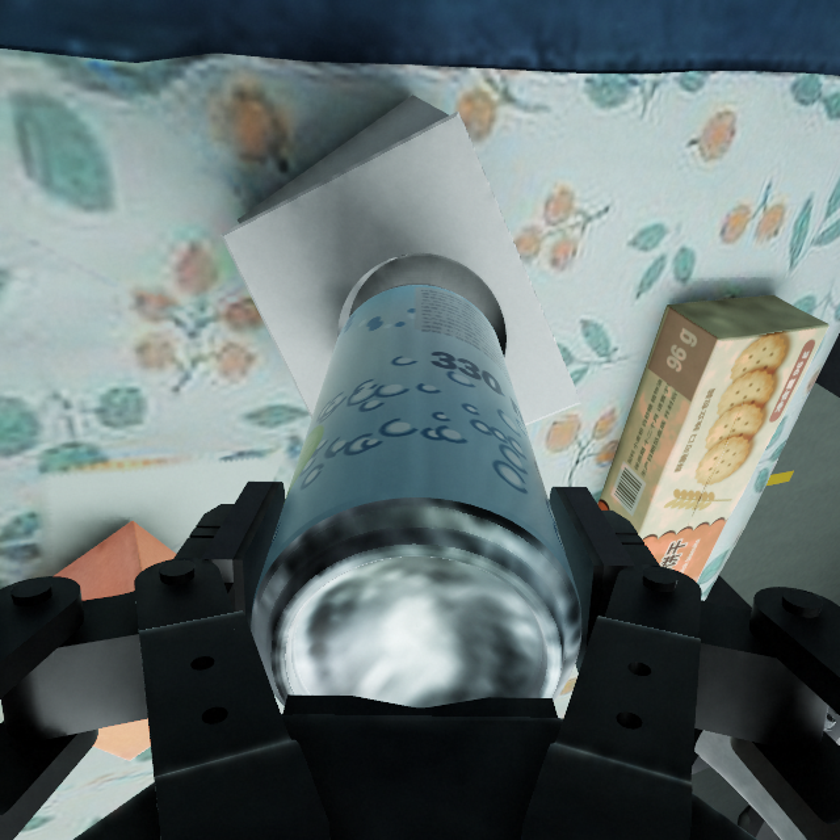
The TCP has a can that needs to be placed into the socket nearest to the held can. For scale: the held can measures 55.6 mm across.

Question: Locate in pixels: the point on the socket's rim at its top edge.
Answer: (420, 253)

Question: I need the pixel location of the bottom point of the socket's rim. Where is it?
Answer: (420, 423)

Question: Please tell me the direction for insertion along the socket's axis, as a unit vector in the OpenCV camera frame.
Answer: [0.13, -0.24, 0.96]

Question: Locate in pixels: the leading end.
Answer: (417, 356)

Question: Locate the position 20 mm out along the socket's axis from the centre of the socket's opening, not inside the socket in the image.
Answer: (413, 349)

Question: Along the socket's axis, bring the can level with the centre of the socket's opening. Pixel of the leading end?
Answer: (422, 350)

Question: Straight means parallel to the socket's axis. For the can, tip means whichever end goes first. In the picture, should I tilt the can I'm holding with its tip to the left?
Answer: No

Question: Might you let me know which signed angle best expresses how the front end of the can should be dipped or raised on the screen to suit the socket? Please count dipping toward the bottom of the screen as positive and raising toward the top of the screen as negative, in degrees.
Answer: +10°

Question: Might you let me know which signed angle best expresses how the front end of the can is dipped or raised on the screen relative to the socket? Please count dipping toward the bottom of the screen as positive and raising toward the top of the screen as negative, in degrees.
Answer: -10°

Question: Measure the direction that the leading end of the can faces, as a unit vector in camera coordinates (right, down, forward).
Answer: [0.00, -0.42, 0.91]

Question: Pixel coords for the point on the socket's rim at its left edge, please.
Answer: (337, 339)

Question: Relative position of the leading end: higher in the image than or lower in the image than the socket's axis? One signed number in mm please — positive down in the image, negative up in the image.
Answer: +3.6

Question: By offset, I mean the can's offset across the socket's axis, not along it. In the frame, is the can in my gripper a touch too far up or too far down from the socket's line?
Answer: down

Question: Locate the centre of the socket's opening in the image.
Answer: (420, 340)

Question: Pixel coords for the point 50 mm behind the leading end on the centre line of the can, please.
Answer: (417, 416)
